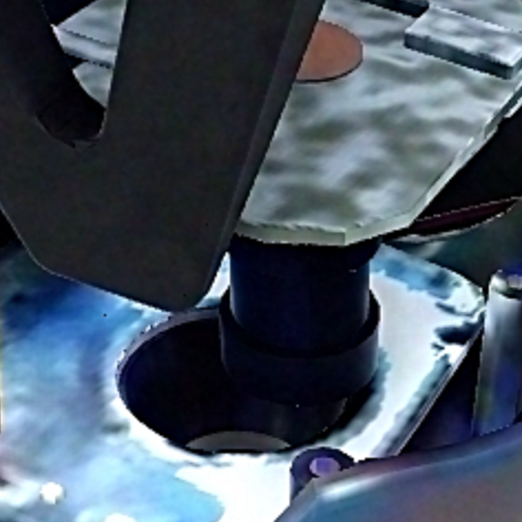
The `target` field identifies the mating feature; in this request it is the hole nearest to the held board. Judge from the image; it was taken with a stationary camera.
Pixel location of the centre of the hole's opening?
(236, 375)

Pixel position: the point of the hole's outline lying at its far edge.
(237, 306)

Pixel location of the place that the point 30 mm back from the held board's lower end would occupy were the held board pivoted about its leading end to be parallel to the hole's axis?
(305, 84)

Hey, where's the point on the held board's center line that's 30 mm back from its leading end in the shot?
(299, 86)

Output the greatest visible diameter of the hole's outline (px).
235 px

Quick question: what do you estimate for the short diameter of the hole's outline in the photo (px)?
146 px

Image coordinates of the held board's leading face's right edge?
(378, 361)

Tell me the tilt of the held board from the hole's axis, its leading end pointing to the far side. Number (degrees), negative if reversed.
1

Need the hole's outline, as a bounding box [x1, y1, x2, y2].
[117, 306, 352, 452]

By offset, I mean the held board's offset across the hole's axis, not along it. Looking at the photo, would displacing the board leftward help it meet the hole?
Yes

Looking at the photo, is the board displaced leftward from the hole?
No

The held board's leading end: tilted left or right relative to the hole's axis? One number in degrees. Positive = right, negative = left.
1

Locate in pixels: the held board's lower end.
(300, 359)

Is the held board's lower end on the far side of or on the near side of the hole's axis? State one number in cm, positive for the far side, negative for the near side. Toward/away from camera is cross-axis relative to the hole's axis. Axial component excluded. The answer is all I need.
0.26

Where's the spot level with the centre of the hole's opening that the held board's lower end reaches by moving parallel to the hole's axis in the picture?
(300, 361)

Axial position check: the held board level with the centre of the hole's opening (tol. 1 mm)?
Yes
